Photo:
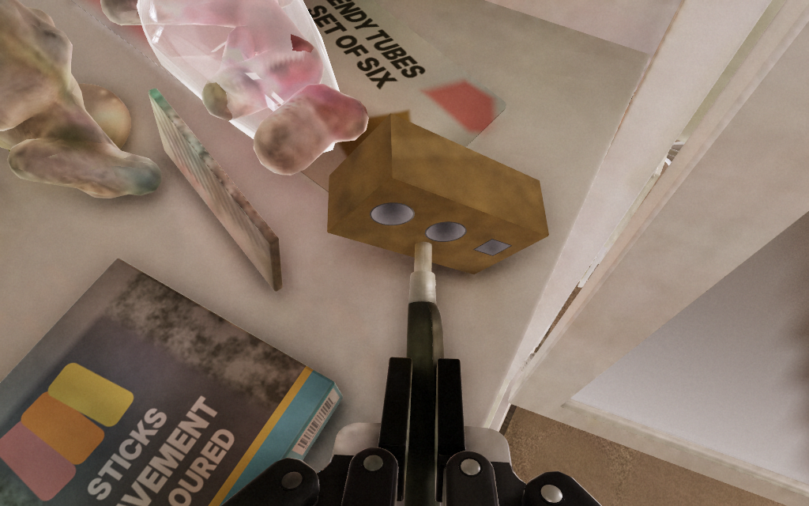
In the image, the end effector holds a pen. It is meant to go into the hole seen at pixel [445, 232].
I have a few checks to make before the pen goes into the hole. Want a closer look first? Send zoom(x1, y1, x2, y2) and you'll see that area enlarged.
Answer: zoom(340, 190, 480, 330)
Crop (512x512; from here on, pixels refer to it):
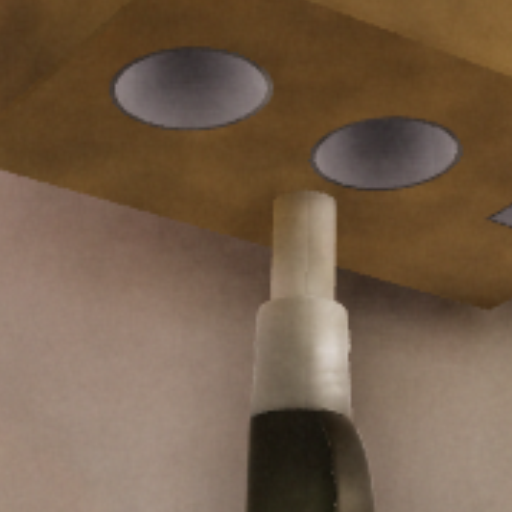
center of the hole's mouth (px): (385, 155)
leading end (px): (304, 200)
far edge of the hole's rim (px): (386, 187)
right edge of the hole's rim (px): (456, 150)
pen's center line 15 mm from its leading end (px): (303, 347)
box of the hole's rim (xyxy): [315, 120, 456, 187]
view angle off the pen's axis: 69°
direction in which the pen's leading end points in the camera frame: [0.02, -0.94, 0.35]
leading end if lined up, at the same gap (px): (387, 175)
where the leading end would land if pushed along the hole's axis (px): (303, 179)
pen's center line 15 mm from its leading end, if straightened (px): (312, 341)
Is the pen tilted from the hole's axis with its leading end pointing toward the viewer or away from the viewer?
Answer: toward
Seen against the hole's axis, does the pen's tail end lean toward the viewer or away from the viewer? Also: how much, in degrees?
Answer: 6° away
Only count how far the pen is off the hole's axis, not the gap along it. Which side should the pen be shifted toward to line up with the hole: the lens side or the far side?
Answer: the lens side
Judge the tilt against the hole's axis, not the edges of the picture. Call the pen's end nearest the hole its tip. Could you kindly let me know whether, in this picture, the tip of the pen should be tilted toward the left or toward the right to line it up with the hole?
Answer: The tip should be tilted toward the left.
